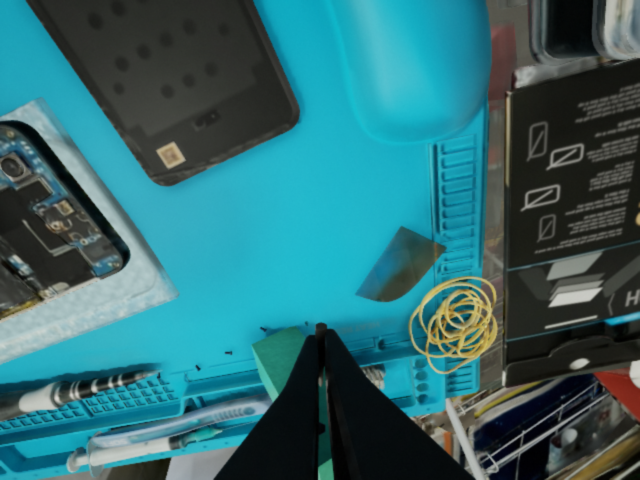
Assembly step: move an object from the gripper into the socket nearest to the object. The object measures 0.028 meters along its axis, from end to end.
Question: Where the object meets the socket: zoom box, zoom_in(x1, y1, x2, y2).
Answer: zoom_in(220, 260, 440, 480)
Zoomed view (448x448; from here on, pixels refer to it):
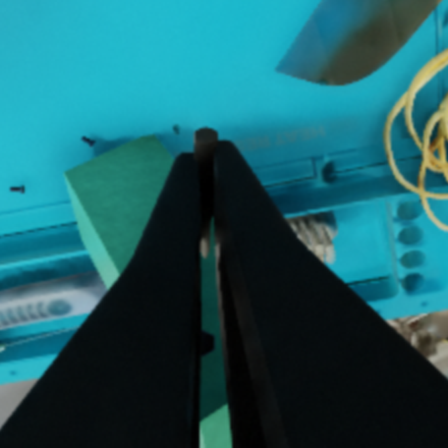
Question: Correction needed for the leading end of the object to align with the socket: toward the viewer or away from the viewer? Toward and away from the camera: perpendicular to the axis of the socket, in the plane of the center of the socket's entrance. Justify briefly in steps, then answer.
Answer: Leading end at (205, 256), socket at (202, 343)
Gap along the axis ≈ 32.9 mm
Pushed straight in, it lands at (224, 371)
Its miss has a component of 32.5 px toward the viewer
Scale that way ≈ 4.78 px/mm
Offset = 32.5 / 4.78 = 6.8 mm
So: away
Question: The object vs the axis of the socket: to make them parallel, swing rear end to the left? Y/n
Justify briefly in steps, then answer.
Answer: Leading end at (205, 256)
20 mm back along its center line: (205, 170)
If it were straight, that would be at (190, 170)
The difference has a component of 14.8 px to the right
At about 6.16 px/mm, that's 14.8 / 6.16 = 2.4 mm
Its rear end leans asin(2.4 / 20) = 7° that way, so its leading end points to the left
So: yes
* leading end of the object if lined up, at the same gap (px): (182, 229)
